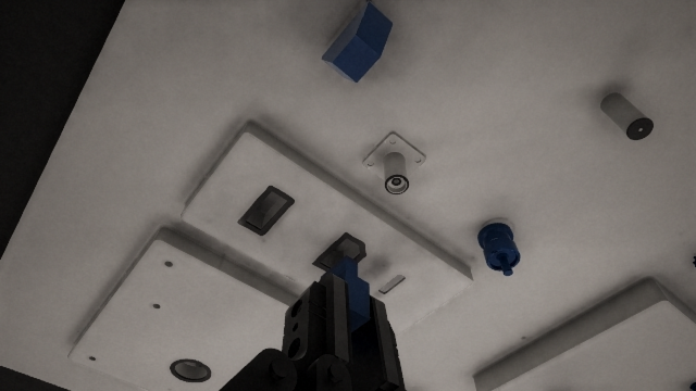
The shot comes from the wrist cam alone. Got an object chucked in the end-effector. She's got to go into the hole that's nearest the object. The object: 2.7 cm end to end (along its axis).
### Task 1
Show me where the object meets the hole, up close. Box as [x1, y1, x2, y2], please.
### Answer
[290, 200, 400, 310]
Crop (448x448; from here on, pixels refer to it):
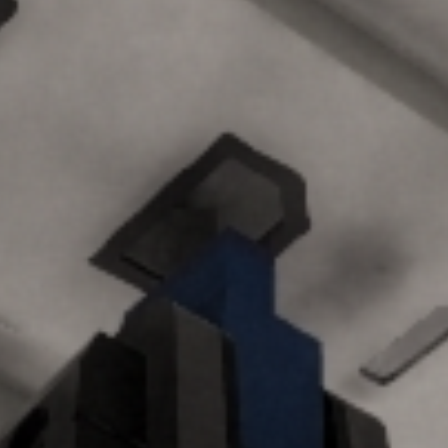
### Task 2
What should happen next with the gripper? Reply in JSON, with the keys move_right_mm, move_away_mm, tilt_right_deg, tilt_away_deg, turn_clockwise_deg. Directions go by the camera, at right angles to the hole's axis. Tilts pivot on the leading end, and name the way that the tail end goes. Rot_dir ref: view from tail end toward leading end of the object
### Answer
{"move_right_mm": 0.2, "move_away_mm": 0.2, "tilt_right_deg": 0, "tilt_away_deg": -2, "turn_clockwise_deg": 0}
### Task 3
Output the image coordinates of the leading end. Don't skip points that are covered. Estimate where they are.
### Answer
(205, 288)
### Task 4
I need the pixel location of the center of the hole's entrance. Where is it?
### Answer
(209, 232)
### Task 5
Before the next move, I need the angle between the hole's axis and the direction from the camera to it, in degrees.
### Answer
44.1°
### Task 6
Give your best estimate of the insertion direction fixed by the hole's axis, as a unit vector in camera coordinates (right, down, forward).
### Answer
[0.02, -0.59, 0.81]
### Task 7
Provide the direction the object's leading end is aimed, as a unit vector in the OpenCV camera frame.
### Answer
[0.02, -0.62, 0.79]
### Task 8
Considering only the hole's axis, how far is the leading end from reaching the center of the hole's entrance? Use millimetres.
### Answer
8.1 mm
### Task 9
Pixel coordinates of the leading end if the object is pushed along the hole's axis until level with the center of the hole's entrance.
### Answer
(207, 230)
